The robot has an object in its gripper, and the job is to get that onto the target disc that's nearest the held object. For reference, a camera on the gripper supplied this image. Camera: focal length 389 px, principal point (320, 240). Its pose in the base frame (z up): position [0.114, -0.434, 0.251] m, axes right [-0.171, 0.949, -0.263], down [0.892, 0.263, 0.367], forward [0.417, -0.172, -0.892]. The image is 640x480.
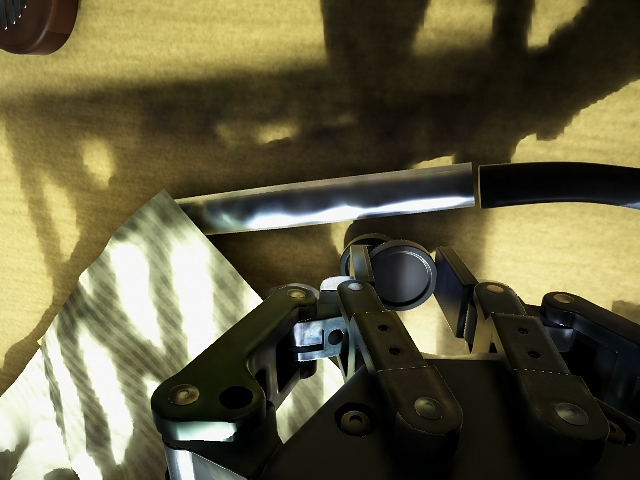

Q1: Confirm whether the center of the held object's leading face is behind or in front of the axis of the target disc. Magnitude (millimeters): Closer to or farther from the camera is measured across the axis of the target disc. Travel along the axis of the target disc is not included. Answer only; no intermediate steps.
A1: In front, 4.9 mm
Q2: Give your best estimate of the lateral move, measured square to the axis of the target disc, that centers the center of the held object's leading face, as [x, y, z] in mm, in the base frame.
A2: [5.1, -10.9, 0.0]
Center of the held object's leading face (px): (397, 272)
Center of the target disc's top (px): (372, 270)
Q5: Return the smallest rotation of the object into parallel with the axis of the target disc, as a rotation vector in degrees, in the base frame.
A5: [14, 2, 0]
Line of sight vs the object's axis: 29°
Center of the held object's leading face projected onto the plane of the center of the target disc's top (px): (398, 267)
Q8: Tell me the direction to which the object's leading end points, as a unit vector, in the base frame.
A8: [0.04, -0.24, -0.97]
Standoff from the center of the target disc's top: 5.8 mm
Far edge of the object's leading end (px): (389, 303)
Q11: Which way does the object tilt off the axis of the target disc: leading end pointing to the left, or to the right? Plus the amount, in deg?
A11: Left, 14°
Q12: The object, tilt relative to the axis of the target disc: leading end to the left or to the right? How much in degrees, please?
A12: Left, 14°
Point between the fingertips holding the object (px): (398, 266)
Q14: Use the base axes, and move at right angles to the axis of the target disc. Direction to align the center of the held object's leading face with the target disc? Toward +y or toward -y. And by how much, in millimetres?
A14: -y, 10.9 mm
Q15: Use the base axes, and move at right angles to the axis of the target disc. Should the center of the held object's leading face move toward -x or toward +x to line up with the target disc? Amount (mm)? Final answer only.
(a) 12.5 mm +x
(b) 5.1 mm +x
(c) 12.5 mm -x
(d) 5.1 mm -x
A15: b
